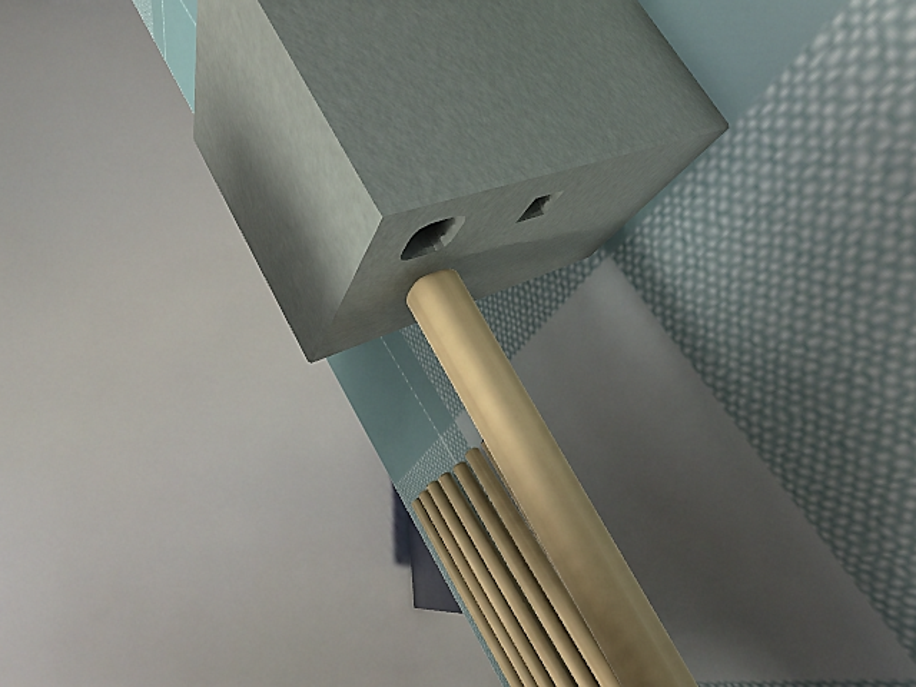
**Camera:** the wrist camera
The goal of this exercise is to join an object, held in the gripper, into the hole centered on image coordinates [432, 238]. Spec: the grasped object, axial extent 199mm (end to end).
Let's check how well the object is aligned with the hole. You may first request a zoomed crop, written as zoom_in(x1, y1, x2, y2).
zoom_in(210, 190, 650, 630)
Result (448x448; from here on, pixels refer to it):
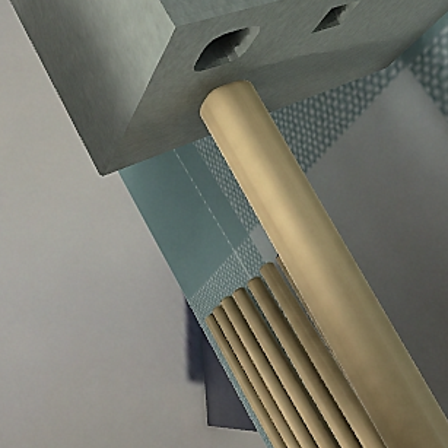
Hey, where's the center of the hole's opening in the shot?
(226, 49)
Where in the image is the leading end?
(222, 94)
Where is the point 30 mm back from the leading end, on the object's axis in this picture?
(365, 344)
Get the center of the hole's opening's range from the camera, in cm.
6.0 cm
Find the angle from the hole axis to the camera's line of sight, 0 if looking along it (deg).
69°
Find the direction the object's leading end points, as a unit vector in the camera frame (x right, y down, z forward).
[-0.48, -0.85, 0.20]
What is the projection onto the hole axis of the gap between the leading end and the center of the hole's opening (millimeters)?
1.4 mm
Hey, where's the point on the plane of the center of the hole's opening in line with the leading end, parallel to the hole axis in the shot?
(216, 83)
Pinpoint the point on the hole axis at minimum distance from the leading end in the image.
(233, 60)
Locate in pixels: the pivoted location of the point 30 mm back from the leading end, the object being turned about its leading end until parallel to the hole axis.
(366, 342)
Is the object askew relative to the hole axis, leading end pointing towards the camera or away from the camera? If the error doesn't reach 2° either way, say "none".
none
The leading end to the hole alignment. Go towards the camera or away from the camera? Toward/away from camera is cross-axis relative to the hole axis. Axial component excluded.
Towards
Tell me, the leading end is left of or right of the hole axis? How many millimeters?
Left, 2.7 mm
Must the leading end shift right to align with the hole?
Yes
